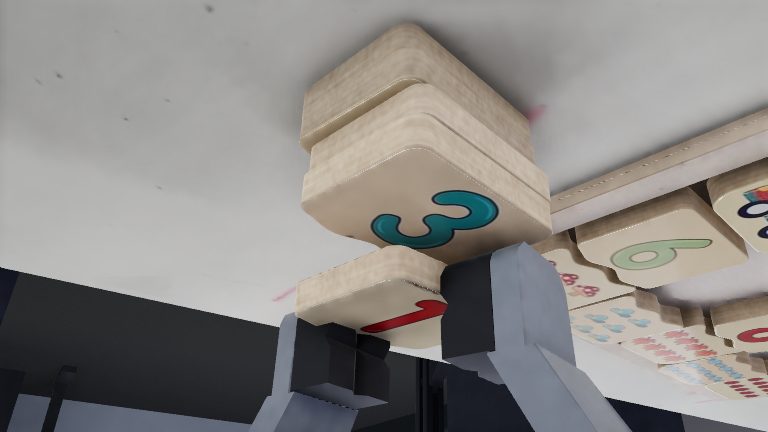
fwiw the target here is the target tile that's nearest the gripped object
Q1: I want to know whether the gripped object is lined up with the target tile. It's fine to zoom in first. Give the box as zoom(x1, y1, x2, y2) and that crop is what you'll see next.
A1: zoom(260, 0, 670, 410)
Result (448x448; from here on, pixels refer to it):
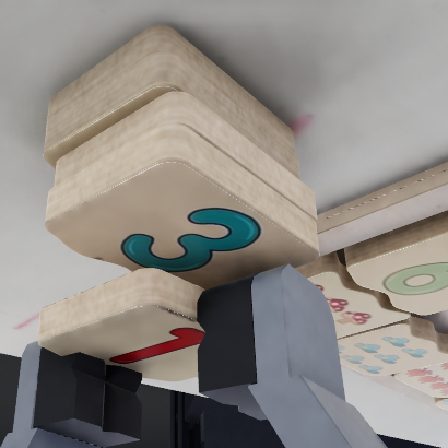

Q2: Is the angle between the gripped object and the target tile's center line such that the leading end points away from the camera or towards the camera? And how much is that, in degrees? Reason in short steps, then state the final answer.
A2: If it were straight, the gripped object would be seen about 68° from end-on
It's seen about 70° from end-on
Its rear end leans 70 - 68 = 2° away from the camera, so its leading end points towards the camera
=> towards, 2 deg

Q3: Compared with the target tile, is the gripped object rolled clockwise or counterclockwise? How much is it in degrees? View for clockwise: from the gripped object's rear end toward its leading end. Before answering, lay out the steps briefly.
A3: Across its leading end, its midline runs from x=102, y=337 to x=223, y=296
Matched to the target tile, that would run from x=103, y=337 to x=222, y=296
So it's rolled about 1° clockwise
=> clockwise, 1 deg

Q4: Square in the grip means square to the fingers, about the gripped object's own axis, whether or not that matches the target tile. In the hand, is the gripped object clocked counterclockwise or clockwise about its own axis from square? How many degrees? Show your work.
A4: Across its leading end, its midline runs from x=102, y=337 to x=223, y=296
Square in the fingers, that would run from x=97, y=335 to x=228, y=298
So it's rolled about 5° counterclockwise
=> counterclockwise, 5 deg

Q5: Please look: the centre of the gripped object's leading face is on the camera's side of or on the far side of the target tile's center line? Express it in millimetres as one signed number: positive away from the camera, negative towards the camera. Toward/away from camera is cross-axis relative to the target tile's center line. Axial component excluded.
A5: +20.0
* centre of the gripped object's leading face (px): x=158, y=318
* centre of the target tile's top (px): x=181, y=245
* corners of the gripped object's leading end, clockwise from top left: x=26, y=313, x=149, y=263, x=283, y=322, x=164, y=356
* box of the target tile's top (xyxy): [50, 162, 316, 299]
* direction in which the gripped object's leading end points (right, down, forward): [-0.02, -0.89, 0.46]
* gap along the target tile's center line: 3.6 mm
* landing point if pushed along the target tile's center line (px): x=158, y=299
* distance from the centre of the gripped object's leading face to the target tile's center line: 20.4 mm
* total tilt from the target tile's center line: 3 deg
